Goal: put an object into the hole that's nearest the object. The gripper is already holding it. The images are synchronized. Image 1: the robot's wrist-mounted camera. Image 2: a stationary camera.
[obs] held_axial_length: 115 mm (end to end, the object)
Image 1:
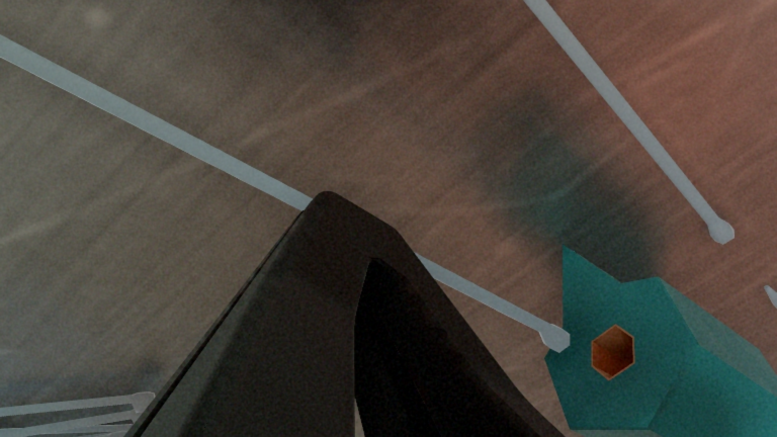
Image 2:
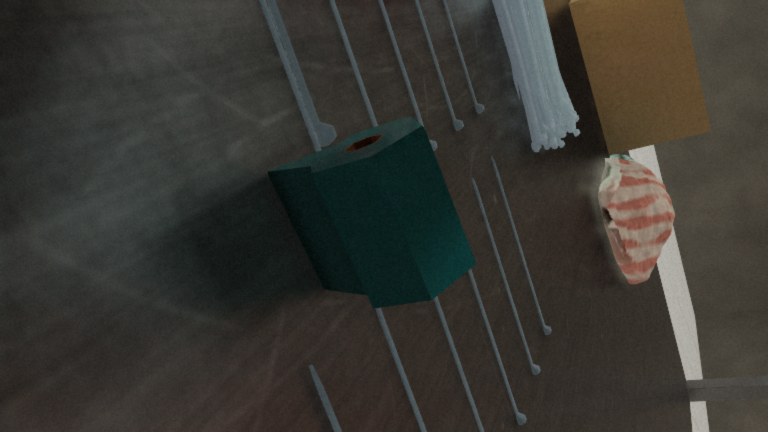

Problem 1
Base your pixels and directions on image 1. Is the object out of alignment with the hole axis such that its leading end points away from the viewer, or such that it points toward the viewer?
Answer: Away
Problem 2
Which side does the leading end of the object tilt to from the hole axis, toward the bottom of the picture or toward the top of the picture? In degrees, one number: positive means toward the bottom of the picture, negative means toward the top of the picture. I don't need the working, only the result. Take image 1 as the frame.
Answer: -2
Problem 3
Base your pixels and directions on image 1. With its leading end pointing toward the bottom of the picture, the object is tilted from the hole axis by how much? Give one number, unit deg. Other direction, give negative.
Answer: -2
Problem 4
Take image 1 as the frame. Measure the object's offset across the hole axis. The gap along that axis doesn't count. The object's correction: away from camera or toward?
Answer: Toward the camera.
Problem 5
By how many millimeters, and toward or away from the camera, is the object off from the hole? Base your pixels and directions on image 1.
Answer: 7.6 mm away from the camera.
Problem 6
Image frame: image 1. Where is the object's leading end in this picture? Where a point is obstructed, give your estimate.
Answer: (564, 342)
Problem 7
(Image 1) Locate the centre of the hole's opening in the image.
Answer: (612, 351)
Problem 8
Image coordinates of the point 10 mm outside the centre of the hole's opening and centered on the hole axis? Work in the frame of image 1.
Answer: (578, 331)
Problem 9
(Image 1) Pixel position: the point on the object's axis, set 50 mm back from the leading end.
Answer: (363, 239)
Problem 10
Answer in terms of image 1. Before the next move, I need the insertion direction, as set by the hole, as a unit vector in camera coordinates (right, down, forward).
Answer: [0.76, 0.45, 0.46]
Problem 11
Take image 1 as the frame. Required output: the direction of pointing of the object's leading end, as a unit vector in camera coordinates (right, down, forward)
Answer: [0.75, 0.41, 0.52]
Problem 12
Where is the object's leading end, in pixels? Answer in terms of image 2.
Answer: (329, 144)
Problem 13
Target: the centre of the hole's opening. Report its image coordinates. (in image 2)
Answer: (363, 143)
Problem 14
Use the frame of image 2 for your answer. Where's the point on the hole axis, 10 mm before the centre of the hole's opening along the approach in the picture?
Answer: (347, 104)
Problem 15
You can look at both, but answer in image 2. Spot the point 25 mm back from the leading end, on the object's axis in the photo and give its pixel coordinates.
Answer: (290, 38)
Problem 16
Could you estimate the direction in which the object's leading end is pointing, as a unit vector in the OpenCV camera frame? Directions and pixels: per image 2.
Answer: [0.31, 0.88, 0.36]
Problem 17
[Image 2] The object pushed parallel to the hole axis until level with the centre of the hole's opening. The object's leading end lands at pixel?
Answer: (335, 158)
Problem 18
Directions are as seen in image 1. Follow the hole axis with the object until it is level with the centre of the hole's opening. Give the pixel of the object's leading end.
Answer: (576, 349)
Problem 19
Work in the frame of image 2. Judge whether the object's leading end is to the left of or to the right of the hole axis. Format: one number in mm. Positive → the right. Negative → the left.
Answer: -7.6
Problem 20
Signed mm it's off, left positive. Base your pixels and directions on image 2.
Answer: 7.6 mm
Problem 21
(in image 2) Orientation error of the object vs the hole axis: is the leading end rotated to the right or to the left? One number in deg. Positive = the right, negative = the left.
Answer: -4
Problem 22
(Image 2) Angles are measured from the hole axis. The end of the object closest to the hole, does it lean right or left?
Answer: It leans left.
